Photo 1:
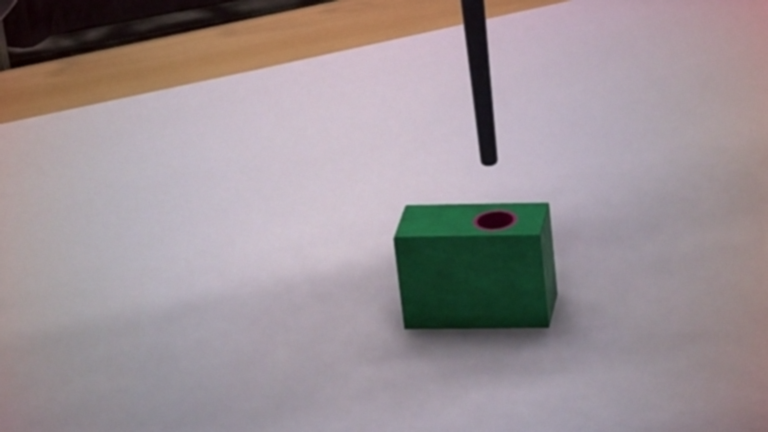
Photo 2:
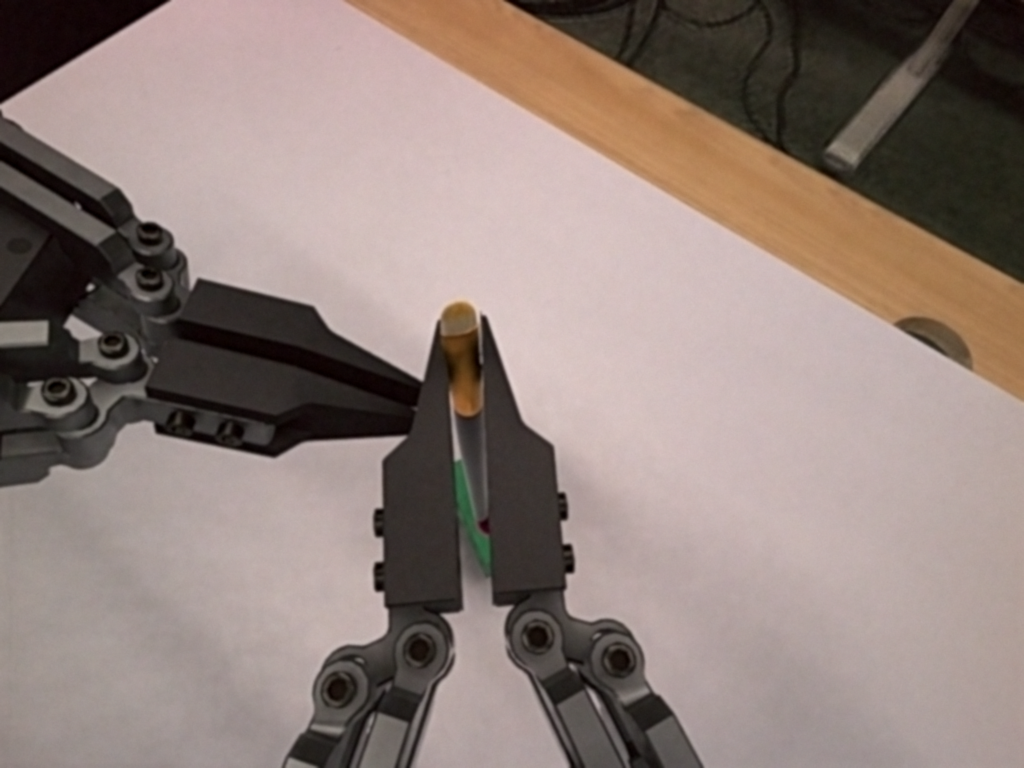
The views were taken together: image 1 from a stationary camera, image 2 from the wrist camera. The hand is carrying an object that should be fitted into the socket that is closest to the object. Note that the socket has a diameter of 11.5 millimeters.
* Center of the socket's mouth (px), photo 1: (495, 220)
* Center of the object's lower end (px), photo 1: (489, 163)
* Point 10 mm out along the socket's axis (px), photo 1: (492, 192)
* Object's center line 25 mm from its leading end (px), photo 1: (481, 91)
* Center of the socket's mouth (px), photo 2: (492, 520)
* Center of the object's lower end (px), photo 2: (480, 514)
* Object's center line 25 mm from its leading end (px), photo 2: (478, 496)
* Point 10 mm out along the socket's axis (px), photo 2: (491, 514)
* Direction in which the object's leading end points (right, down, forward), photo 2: [-0.02, 0.43, 0.90]
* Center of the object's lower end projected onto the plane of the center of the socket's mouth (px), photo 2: (481, 528)
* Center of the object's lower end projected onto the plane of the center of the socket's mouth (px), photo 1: (496, 228)
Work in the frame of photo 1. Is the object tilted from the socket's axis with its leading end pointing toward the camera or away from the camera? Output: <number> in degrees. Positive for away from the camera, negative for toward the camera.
1
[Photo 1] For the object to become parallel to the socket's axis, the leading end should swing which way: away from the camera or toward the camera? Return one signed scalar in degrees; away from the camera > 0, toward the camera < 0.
-1
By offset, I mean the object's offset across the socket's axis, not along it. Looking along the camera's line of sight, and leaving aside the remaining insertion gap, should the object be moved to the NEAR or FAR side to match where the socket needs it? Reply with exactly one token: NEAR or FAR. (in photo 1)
FAR
